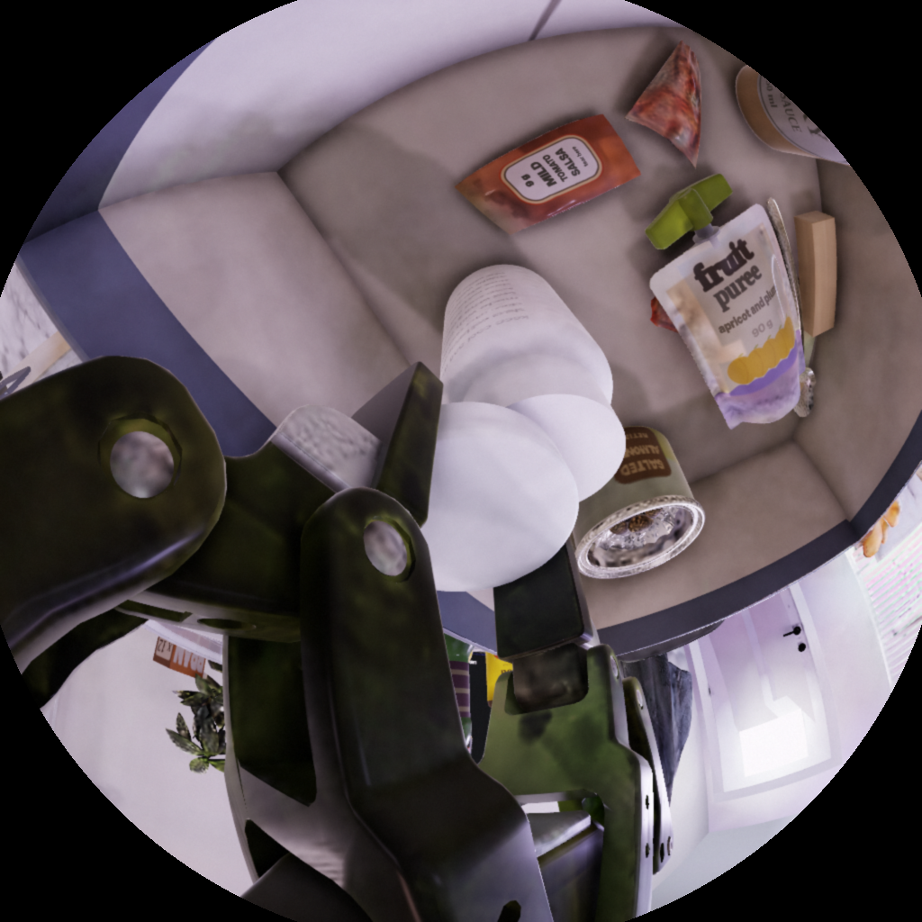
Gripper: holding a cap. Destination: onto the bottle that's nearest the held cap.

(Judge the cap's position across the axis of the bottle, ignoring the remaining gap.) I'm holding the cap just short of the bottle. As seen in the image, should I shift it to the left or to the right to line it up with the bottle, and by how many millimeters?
To the right, 20 mm

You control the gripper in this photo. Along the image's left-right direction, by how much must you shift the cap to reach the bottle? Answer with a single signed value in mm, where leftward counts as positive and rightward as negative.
-20 mm

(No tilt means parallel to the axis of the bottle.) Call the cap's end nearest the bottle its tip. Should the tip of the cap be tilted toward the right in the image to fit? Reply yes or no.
yes

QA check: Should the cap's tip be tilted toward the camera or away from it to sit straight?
The tip should be tilted 9° toward the camera.
